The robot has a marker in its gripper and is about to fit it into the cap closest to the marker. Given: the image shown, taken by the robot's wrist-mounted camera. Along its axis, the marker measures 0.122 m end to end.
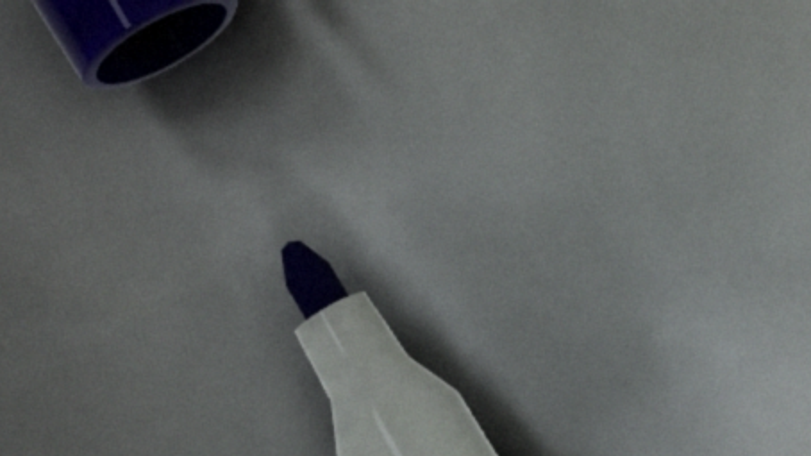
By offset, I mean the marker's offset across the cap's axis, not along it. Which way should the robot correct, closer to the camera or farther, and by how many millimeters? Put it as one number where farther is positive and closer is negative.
+2.1 mm

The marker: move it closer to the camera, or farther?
Farther

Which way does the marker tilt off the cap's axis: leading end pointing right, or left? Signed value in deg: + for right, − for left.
1

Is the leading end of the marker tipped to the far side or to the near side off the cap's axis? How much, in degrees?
far side, 3 degrees

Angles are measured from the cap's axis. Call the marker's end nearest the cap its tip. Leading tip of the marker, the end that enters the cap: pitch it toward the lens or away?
Toward the lens
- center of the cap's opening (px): (162, 44)
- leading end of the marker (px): (287, 241)
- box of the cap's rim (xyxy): [96, 3, 226, 84]
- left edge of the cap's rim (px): (97, 80)
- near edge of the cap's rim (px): (149, 23)
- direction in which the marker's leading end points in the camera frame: [-0.52, -0.86, 0.01]
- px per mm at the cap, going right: 11.1
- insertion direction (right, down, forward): [-0.53, -0.85, -0.05]

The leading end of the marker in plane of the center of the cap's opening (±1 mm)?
no
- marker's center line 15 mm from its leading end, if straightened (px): (376, 382)
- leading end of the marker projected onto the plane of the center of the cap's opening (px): (159, 37)
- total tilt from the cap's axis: 4 degrees
